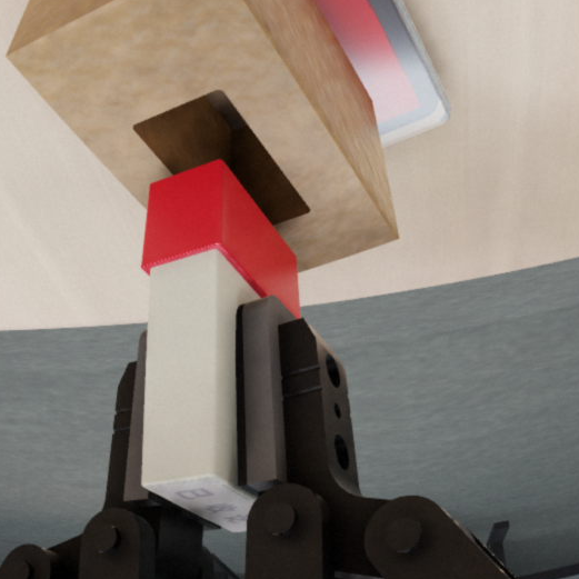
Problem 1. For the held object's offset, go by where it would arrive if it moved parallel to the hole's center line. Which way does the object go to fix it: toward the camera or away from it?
Toward the camera, 10.4 mm.

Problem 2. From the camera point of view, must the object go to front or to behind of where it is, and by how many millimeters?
To front, 10.4 mm

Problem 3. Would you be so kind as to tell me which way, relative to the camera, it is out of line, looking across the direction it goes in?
Away from the camera

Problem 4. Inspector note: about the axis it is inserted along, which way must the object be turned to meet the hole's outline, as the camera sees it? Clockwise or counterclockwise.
counterclockwise

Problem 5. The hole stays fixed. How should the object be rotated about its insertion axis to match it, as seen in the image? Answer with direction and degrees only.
counterclockwise 2 degrees

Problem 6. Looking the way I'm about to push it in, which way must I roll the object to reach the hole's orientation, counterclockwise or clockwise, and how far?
Counterclockwise, 2°.
